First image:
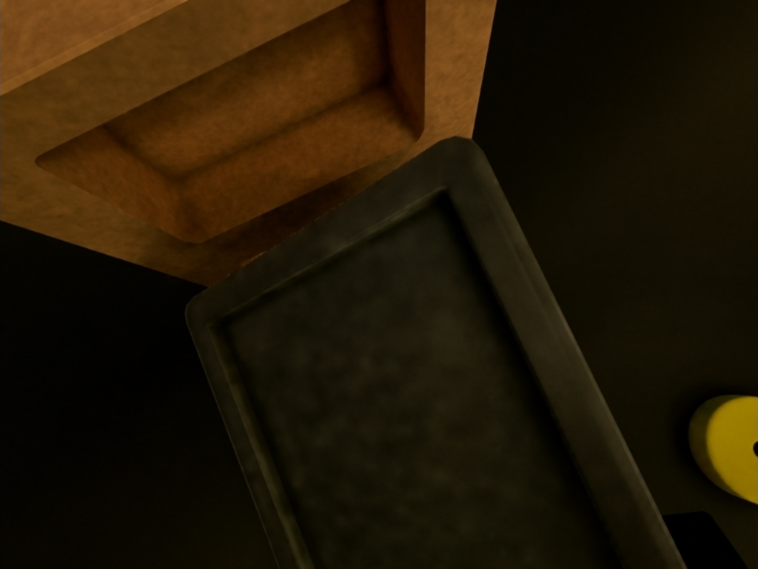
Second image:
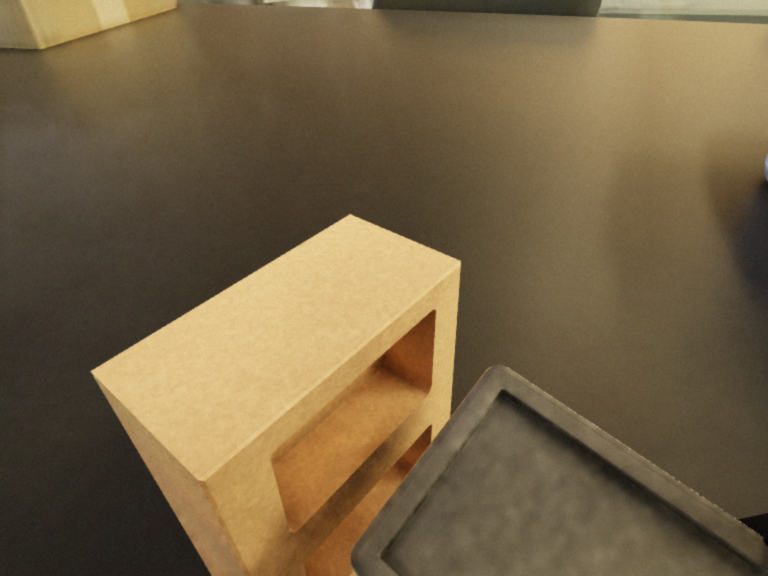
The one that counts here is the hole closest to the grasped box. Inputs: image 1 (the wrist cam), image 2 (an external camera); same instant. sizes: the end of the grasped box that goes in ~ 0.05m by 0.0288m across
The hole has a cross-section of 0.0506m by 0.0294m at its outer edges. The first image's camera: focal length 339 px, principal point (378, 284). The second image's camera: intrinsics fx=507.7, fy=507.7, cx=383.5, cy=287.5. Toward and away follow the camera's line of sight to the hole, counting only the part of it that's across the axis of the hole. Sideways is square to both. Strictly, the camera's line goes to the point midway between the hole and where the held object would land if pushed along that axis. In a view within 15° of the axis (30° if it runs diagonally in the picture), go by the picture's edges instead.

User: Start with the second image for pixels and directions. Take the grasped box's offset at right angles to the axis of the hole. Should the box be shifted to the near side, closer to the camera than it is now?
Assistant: Yes

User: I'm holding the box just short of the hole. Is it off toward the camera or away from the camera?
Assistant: It's off away from the camera.

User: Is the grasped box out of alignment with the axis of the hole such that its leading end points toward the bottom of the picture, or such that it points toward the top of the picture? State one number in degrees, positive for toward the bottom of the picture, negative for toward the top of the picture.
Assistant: -4

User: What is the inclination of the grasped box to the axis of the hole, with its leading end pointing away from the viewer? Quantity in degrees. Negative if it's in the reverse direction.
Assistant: -6

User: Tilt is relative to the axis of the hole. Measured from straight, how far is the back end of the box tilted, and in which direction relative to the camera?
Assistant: 6°, away from the camera

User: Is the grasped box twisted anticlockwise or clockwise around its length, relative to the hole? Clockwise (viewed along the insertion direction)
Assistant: anticlockwise

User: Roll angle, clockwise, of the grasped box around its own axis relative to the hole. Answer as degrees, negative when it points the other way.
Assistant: -20

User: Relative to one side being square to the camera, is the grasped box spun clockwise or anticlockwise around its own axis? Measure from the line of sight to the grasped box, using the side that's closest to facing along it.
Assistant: clockwise
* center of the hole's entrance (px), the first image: (275, 146)
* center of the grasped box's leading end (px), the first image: (342, 241)
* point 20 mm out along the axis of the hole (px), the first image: (319, 261)
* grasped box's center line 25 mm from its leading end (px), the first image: (401, 384)
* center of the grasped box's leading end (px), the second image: (429, 467)
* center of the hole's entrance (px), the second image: (367, 416)
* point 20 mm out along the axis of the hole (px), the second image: (441, 467)
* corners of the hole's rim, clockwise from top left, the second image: (266, 457), (435, 307), (432, 390), (291, 536)
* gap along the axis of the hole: 15 mm
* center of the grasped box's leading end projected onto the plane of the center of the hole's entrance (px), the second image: (378, 431)
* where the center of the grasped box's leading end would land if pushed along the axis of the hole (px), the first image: (312, 169)
